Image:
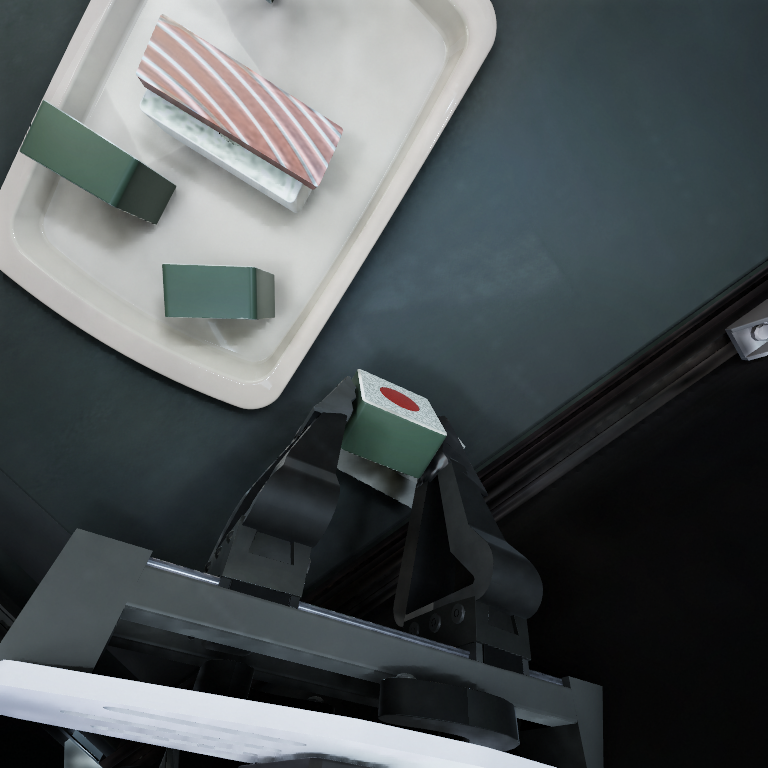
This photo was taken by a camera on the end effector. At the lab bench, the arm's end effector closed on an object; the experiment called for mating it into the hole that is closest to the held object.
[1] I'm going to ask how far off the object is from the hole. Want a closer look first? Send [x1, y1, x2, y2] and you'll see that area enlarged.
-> [250, 230, 530, 510]
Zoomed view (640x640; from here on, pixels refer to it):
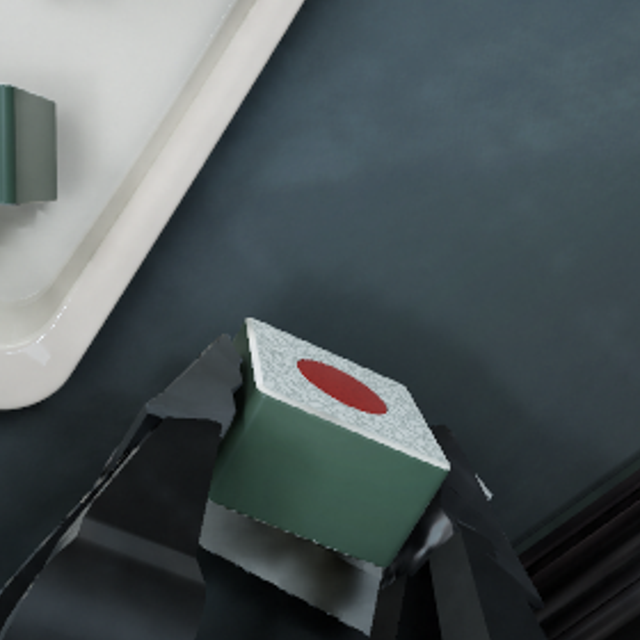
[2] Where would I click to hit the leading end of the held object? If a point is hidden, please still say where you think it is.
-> (304,392)
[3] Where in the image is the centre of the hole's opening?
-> (337,497)
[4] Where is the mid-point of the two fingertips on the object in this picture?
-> (323,394)
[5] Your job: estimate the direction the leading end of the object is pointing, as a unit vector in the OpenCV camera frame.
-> [-0.12, -0.38, 0.92]
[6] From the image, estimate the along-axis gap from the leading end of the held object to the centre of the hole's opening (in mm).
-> 5.7 mm
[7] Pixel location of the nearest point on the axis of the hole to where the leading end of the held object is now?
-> (340,506)
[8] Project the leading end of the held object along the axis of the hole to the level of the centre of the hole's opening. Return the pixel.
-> (303,386)
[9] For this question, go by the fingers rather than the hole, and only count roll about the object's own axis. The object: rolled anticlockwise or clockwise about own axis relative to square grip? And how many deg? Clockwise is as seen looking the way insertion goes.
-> anticlockwise, 3 degrees
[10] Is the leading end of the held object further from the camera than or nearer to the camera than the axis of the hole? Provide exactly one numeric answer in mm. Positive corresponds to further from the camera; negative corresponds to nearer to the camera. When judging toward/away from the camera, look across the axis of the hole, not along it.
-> -25.3
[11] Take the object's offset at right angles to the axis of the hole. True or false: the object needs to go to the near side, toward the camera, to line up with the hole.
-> False
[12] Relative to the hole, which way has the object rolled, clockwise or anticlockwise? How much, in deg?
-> anticlockwise, 4 degrees
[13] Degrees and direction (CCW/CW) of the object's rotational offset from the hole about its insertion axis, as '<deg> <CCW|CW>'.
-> 4 CCW
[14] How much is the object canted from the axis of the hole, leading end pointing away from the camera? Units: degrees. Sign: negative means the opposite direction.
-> -13
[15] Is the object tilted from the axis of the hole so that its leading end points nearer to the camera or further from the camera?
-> nearer
